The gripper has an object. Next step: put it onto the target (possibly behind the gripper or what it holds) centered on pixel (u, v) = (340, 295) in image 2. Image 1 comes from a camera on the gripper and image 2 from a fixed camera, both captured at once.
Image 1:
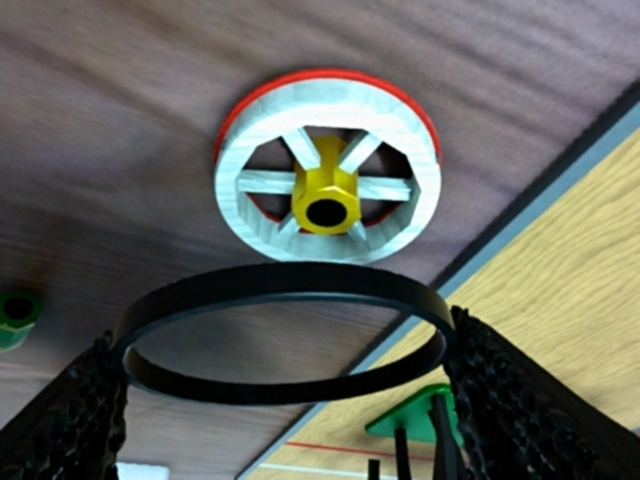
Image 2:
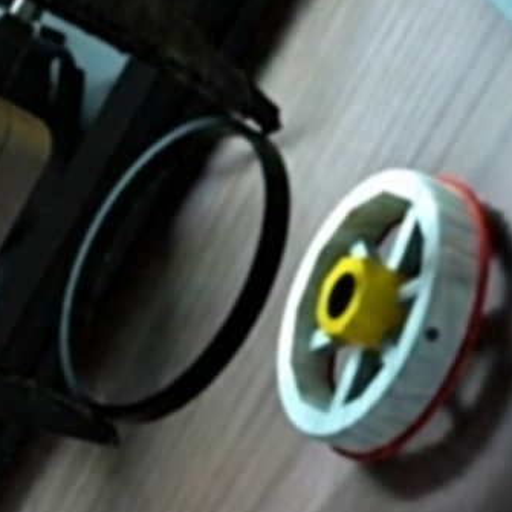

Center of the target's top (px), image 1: (326, 213)
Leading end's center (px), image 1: (289, 342)
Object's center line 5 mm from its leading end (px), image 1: (289, 364)
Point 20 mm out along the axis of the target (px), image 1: (326, 269)
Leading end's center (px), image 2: (183, 274)
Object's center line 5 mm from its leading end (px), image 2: (165, 265)
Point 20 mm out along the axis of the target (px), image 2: (267, 267)
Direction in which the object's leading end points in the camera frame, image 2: [0.70, 0.39, 0.60]
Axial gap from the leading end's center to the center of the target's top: 39.8 mm
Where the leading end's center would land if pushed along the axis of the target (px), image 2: (330, 330)
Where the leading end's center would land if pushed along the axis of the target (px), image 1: (297, 215)

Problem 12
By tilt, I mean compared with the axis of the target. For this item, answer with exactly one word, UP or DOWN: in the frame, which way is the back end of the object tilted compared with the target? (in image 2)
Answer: UP

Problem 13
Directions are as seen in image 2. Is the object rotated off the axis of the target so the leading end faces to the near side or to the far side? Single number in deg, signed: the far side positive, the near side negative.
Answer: +6.4

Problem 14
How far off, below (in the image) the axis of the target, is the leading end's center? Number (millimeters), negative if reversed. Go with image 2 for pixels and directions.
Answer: +8.2

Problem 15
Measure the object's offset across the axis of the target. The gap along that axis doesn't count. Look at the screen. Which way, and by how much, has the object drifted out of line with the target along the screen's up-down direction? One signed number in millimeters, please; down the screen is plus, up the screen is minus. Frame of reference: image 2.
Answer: +8.2 mm

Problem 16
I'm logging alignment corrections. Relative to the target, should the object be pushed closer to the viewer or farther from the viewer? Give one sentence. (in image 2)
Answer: It should be pushed farther from the viewer.

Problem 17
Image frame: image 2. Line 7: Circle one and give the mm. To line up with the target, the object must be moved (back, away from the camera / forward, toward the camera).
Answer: Back, away from the camera, 1.6 mm

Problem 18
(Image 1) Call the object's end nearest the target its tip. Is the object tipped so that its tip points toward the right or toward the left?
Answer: Its tip points toward the left.

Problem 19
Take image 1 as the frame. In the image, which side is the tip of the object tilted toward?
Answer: Left
